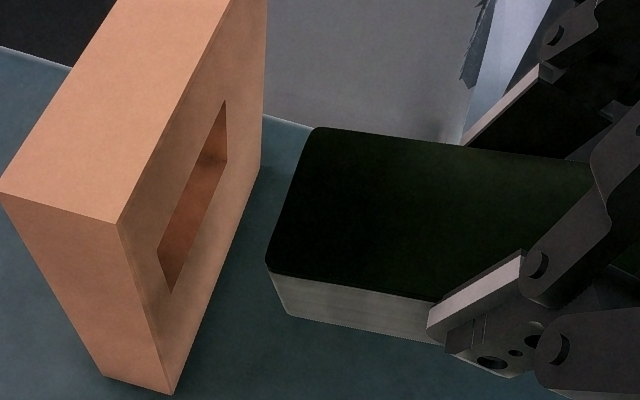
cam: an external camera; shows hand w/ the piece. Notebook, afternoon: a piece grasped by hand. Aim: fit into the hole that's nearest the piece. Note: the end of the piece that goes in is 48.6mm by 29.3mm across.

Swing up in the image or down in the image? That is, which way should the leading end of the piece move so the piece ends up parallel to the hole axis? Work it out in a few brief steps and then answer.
Leading end at [293, 219]
50 mm back along its center line: [473, 250]
If it were straight, that would be at [466, 267]
The difference has a component of 18.2 px up in the image
At about 3.68 px/mm, that's 18.2 / 3.68 = 4.9 mm
Its rear end leans asin(4.9 / 50) = 6° that way, so its leading end points down in the image
Final answer: Up

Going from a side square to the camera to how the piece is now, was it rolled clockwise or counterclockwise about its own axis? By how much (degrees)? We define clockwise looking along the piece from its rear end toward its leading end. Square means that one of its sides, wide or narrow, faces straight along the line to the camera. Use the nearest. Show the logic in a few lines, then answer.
Across its leading end, its midline runs from [268, 290] to [315, 158]
Square to the camera, that would run from [279, 301] to [307, 138]
So it's rolled about 34° clockwise
Final answer: Clockwise, 34°

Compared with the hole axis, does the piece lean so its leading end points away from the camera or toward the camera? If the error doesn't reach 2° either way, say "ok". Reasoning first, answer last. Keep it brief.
If it were straight, the piece would be seen about 85° from end-on
It's seen about 75° from end-on
Its rear end leans 85 - 75 = 10° toward the camera, so its leading end points away from the camera
Final answer: Away

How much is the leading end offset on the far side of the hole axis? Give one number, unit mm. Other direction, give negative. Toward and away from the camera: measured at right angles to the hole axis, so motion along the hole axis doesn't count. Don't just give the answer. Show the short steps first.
Leading end at [293, 219], hole at [197, 199]
Gap along the axis ≈ 27.3 mm
Pushed straight in, it lands at [201, 194]
Its miss has a component of 2.7 px away from the camera
Scale that way ≈ 0.82 px/mm
Offset = 2.7 / 0.82 = 3.3 mm
Final answer: 3.3

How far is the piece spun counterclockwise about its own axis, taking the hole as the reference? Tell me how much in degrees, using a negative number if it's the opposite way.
-3
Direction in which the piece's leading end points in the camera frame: [-0.96, -0.15, 0.22]
